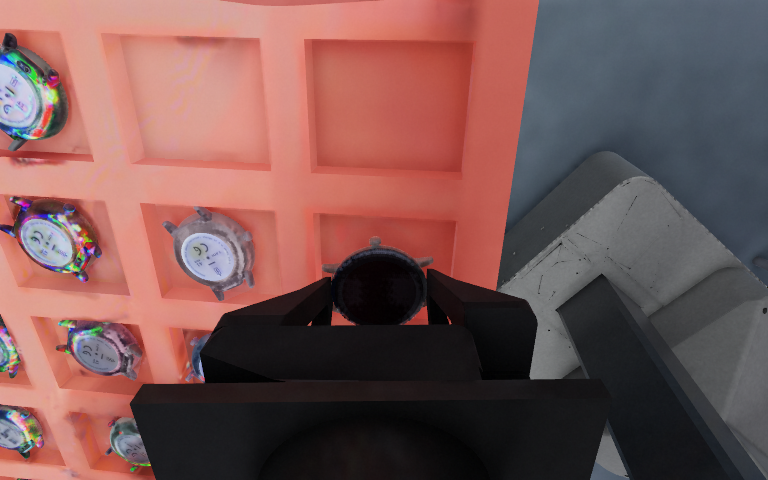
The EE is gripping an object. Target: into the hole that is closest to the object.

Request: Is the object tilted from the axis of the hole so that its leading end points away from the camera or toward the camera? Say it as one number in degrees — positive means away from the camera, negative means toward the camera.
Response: 1.5

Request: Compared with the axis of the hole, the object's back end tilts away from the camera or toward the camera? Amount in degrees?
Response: toward, 1.5°

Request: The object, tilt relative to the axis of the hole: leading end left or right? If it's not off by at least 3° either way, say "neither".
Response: left
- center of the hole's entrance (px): (383, 268)
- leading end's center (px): (379, 280)
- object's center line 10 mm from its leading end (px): (379, 292)
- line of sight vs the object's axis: 30.9°
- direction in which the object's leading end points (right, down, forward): [-0.02, -0.43, 0.90]
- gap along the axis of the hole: 11.9 mm
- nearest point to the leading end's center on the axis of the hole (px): (380, 281)
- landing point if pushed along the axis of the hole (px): (381, 268)
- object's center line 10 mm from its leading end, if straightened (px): (376, 292)
